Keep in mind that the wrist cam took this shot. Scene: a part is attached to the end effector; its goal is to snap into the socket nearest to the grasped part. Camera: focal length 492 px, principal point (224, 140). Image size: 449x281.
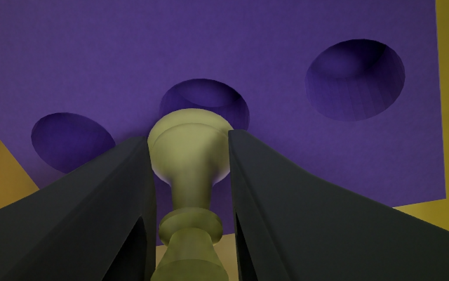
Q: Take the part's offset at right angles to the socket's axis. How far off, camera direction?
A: 2.1 mm too far from the camera.
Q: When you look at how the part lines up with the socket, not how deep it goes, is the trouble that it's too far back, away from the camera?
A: Yes
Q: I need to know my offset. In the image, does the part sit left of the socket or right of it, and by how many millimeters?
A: Left of it, 1.5 mm
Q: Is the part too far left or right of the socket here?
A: left
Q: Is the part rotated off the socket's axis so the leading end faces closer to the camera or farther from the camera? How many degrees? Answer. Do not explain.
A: 1° farther
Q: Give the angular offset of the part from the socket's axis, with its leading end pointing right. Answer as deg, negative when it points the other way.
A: -6
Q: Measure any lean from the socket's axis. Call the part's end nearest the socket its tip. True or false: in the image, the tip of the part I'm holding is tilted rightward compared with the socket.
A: False
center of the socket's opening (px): (204, 116)
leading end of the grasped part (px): (192, 142)
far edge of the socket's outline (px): (199, 150)
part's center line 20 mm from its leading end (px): (193, 221)
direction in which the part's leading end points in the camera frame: [-0.06, -0.64, 0.76]
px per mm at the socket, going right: 5.0
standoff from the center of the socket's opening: 5.9 mm
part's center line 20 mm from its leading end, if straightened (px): (180, 222)
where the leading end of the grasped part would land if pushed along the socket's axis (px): (195, 123)
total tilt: 6°
